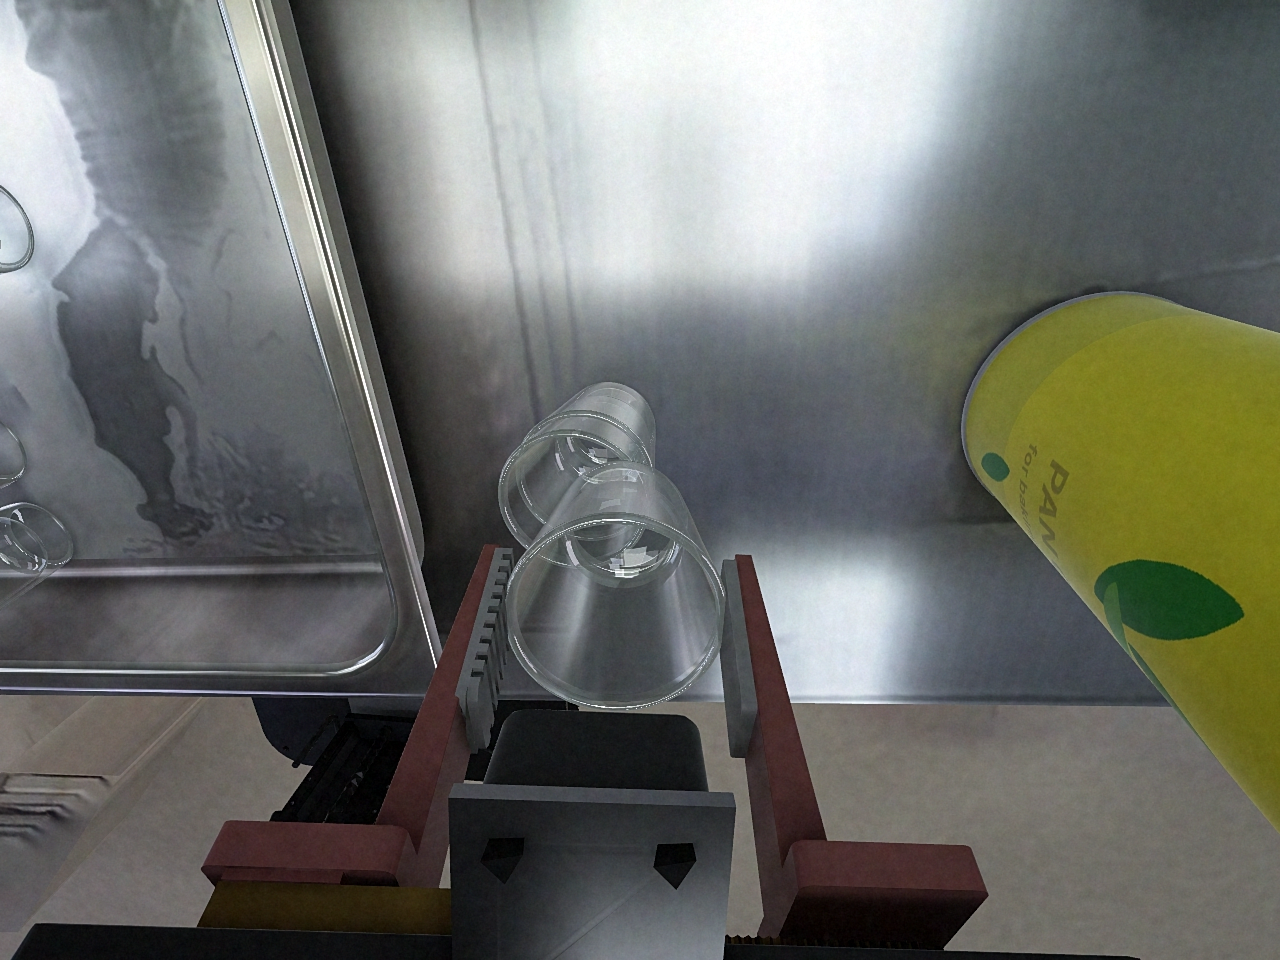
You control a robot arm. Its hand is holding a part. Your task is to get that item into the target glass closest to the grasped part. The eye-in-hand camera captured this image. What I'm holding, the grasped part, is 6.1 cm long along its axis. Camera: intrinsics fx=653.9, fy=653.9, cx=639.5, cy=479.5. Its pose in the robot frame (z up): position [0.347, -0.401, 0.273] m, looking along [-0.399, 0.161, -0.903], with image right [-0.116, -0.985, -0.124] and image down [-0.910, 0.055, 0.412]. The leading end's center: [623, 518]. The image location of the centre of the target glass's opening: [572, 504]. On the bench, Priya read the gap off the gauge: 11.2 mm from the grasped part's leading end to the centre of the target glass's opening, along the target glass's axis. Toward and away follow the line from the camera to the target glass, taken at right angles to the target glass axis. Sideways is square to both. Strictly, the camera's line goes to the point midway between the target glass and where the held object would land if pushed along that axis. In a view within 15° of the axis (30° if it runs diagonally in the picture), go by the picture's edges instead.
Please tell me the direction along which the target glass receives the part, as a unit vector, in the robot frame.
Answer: [0.00, 0.00, -1.00]
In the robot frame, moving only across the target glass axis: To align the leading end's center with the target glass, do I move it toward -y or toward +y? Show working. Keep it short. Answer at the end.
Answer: Move to the right ≈ -17.3 mm, along [-0.46, -0.89, 0.00]
Move further from the camera ≈ 8.3 mm, along [-0.89, 0.46, 0.00]
y: -17.3 × -0.89 + 8.3 × 0.46 = 19.2 mm
Final answer: +y
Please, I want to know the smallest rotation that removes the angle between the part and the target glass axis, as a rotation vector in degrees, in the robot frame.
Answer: [-7, -4, 0]
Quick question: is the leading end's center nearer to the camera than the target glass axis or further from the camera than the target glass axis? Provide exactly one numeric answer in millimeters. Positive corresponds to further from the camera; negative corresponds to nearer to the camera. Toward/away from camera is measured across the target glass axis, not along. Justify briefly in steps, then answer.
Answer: Leading end at [623, 518], target glass at [572, 504]
Gap along the axis ≈ 11.2 mm
Pushed straight in, it lands at [628, 503]
Its miss has a component of 21.8 px nearer to the camera
Scale that way ≈ 2.63 px/mm
Offset = 21.8 / 2.63 = 8.3 mm
Final answer: -8.3
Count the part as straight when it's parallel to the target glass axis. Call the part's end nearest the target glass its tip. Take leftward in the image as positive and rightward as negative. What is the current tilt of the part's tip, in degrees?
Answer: 4°
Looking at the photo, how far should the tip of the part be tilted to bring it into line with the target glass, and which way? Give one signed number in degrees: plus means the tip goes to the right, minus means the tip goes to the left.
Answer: 4°
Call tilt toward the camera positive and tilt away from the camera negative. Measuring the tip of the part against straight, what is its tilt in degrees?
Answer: -7°
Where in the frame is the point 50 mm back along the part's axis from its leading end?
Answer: [616, 598]
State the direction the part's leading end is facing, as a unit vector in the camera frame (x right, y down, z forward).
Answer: [0.01, -0.34, 0.94]
